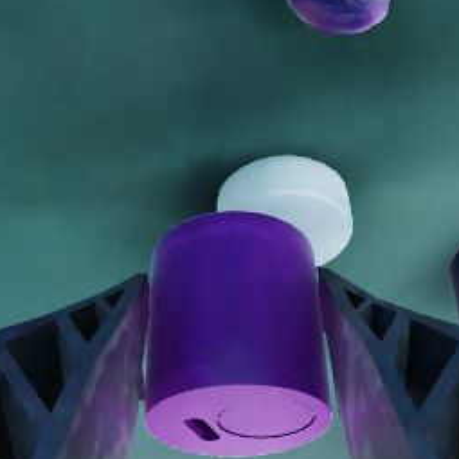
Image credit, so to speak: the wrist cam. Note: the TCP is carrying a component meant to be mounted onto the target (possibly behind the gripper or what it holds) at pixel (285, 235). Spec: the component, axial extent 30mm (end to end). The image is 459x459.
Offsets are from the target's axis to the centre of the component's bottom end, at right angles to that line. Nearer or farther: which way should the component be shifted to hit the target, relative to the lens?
Nearer
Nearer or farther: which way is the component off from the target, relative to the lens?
Farther
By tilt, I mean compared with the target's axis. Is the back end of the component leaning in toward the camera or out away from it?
away
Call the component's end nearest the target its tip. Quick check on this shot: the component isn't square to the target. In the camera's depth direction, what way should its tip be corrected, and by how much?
Away from the camera, 2°
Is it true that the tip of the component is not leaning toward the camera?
No
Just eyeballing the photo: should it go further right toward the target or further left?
It should go further right.
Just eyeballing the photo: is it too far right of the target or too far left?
It's too far left.
